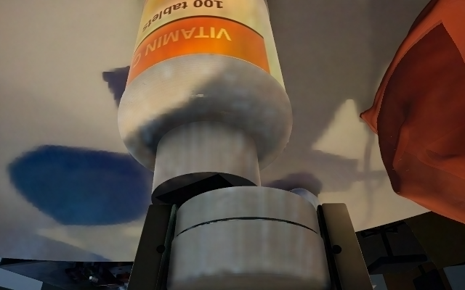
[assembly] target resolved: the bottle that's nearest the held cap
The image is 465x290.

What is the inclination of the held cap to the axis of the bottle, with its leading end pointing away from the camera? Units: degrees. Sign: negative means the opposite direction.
1

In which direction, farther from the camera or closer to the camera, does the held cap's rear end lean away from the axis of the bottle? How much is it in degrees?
1° closer

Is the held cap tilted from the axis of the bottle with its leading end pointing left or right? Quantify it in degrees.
3° right

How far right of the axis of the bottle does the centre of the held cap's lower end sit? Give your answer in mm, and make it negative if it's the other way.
11
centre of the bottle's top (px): (207, 201)
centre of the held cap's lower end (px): (246, 220)
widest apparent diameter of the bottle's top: 111 px
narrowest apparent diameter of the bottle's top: 52 px
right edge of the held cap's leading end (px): (315, 220)
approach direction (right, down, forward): [-0.05, -0.80, 0.60]
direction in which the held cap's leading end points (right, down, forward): [0.00, -0.79, 0.61]
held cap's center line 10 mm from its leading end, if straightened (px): (249, 257)
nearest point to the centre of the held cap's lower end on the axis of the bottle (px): (207, 220)
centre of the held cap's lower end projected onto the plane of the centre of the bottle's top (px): (244, 201)
